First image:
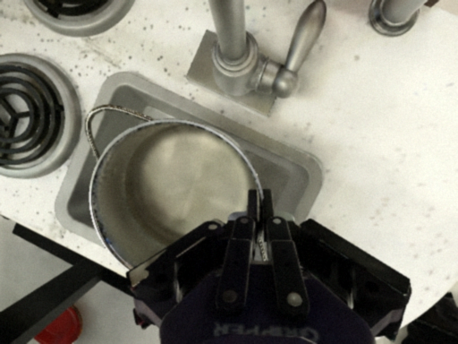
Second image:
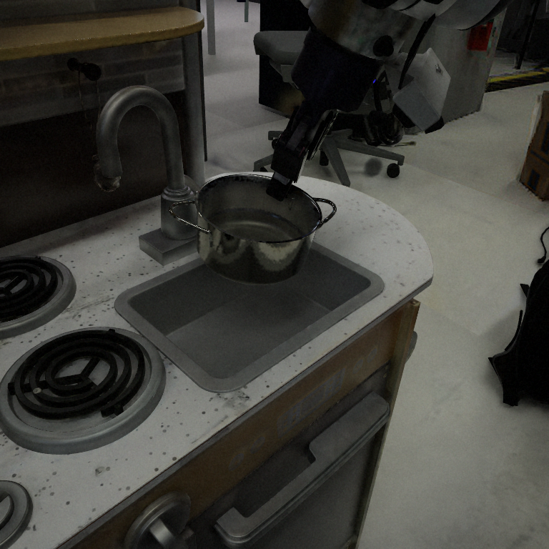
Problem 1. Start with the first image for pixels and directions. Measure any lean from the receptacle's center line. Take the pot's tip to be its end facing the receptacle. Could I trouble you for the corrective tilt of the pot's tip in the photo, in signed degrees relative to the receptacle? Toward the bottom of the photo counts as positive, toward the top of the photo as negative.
+8.5°
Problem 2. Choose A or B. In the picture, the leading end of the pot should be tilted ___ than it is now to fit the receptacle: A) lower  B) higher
A
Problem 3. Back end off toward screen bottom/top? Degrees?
Toward screen bottom, 8.5°
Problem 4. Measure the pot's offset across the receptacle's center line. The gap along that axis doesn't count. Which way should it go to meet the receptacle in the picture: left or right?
Left
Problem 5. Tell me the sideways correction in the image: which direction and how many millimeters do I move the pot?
Left, 18 mm
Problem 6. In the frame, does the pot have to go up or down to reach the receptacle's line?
It has to go down in the frame.
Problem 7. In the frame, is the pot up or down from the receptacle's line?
It's up from the line in the frame.
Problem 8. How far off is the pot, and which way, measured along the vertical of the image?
12 mm toward the top
